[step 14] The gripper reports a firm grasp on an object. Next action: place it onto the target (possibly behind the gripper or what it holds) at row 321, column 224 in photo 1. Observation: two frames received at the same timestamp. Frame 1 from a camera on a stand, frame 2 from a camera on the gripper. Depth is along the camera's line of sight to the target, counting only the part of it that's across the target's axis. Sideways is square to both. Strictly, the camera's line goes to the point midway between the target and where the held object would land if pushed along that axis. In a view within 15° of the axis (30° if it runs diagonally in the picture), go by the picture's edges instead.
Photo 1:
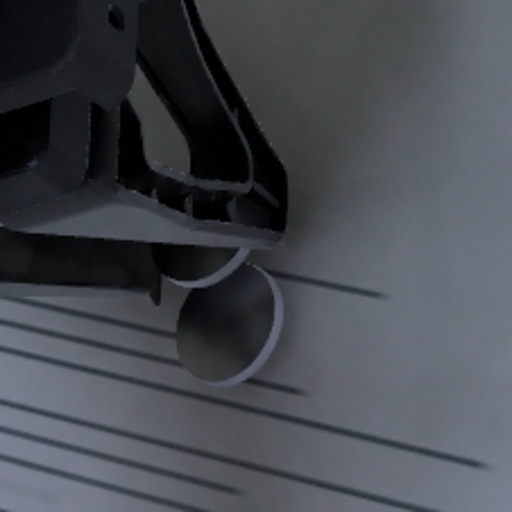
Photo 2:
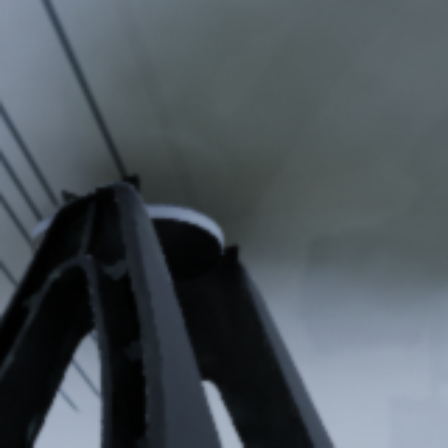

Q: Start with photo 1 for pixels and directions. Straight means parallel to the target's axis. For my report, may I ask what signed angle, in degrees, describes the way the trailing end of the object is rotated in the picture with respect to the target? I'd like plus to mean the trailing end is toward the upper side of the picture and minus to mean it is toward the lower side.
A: +6.0°
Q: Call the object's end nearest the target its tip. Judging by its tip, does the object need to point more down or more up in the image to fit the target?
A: up
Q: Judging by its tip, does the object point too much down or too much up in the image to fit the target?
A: down
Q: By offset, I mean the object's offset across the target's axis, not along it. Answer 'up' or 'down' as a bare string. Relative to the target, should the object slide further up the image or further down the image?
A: down
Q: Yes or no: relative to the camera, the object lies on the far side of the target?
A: Yes
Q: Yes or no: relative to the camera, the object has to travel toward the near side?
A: Yes
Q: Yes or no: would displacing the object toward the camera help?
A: Yes
